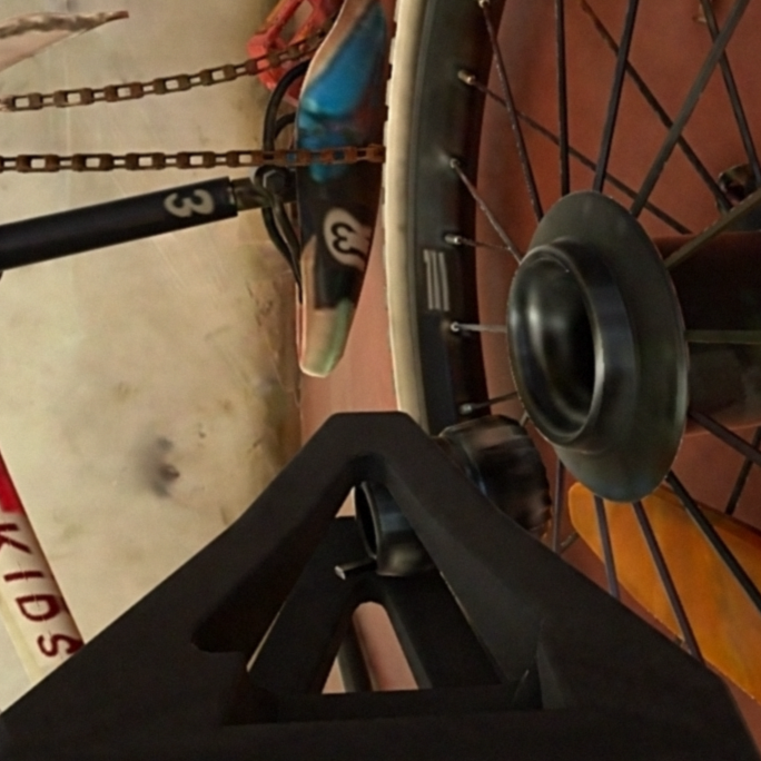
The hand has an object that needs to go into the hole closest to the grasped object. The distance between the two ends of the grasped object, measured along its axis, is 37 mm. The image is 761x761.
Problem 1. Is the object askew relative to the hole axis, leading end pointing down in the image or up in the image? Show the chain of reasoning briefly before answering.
Leading end at [523, 475]
30 mm back along its center line: [370, 519]
If it were straight, that would be at [367, 500]
The difference has a component of 19.0 px down in the image
At about 6.22 px/mm, that's 19.0 / 6.22 = 3.1 mm
Its tail end leans asin(3.1 / 30) = 6° that way, so its leading end points up in the image
=> Up
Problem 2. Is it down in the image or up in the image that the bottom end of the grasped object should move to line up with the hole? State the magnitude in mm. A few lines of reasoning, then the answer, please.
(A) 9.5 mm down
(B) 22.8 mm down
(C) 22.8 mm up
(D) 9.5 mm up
Leading end at [523, 475], hole at [546, 345]
Gap along the axis ≈ 6.5 mm
Pushed straight in, it lands at [555, 470]
Its miss has a component of 125.0 px down in the image
Scale that way ≈ 5.48 px/mm
Offset = 125.0 / 5.48 = 22.8 mm
=> C
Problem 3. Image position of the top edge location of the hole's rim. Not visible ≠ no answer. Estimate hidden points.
[531, 258]
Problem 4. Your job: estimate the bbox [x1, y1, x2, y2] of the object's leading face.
[495, 413, 556, 540]
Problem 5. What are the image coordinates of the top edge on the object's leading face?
[508, 413]
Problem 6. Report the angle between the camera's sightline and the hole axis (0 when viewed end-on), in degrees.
63°
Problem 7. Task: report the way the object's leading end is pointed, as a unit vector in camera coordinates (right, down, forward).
[0.93, -0.12, 0.36]
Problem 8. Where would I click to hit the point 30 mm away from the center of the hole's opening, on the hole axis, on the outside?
[396, 360]
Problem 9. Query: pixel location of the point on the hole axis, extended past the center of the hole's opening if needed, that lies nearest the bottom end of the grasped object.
[515, 348]
